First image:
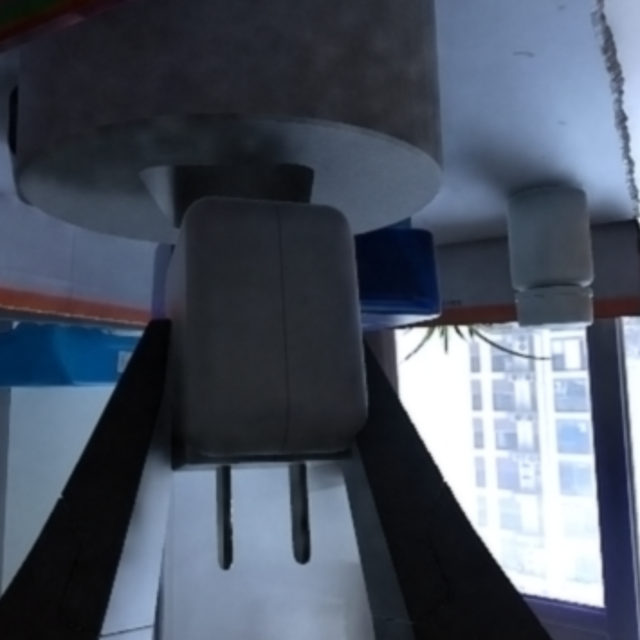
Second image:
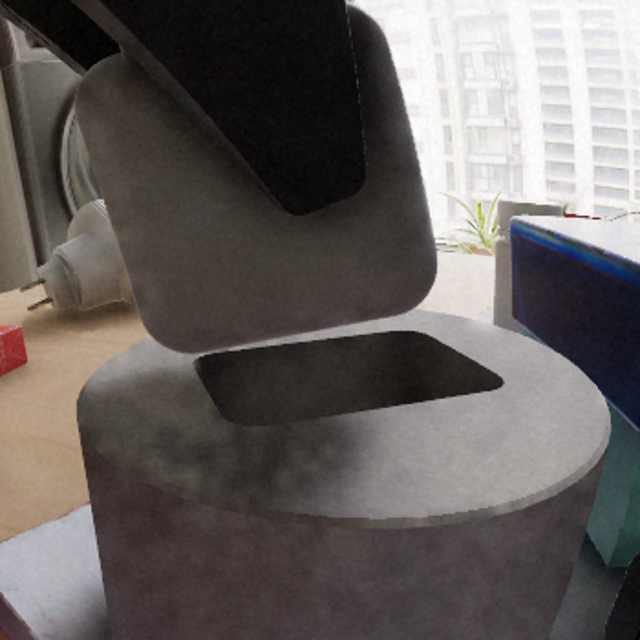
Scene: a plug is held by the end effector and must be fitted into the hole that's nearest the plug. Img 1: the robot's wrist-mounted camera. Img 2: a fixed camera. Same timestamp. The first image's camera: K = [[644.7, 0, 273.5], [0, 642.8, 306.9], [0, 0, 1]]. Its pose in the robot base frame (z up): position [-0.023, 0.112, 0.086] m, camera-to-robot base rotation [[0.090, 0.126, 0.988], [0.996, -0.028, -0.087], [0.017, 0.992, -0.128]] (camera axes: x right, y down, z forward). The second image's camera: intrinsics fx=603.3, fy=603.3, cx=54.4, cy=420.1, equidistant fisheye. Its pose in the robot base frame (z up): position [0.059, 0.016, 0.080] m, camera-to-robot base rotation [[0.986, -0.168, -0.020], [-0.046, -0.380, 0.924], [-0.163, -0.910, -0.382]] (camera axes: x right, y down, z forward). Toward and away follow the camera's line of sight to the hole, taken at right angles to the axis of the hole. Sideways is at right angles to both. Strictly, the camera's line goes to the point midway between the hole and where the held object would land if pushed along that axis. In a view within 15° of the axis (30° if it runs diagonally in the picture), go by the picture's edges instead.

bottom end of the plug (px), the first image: (248, 234)
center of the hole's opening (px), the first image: (234, 202)
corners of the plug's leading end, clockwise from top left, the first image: (193, 187), (345, 198), (287, 269), (170, 263)
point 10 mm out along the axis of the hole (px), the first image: (234, 251)
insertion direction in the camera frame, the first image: [-0.02, -0.99, 0.13]
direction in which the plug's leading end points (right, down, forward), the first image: [-0.04, -0.96, 0.28]
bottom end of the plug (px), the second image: (293, 314)
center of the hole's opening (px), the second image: (344, 368)
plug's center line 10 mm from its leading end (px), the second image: (279, 249)
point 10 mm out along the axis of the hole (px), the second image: (343, 304)
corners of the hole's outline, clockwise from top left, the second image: (187, 356), (416, 328), (517, 386), (230, 431)
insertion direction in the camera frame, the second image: [0.16, 0.91, 0.38]
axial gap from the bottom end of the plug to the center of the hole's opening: 8.4 mm
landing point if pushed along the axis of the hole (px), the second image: (295, 367)
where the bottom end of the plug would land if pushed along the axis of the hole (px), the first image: (247, 191)
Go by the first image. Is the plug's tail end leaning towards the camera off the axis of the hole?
yes
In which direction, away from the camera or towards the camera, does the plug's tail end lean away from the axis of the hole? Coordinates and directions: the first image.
towards
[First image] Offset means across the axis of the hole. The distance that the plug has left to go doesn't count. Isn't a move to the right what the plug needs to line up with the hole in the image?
No
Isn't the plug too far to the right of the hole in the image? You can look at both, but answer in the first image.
Yes
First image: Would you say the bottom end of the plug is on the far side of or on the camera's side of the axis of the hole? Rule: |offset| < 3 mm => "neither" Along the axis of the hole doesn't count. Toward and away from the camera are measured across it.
camera's side
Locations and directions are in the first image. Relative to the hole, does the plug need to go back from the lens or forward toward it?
Back from the lens, 7.2 mm.
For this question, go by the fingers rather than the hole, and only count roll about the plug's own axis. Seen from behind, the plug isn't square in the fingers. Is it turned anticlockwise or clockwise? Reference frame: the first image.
clockwise
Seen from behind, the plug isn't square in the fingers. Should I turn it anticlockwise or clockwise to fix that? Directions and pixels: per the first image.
anticlockwise
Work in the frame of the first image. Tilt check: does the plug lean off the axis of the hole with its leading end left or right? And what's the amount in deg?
1 degree left
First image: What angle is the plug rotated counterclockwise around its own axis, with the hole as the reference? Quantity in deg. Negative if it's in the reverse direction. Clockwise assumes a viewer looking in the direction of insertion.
-15
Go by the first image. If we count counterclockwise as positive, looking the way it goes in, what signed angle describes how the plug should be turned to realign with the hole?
15°
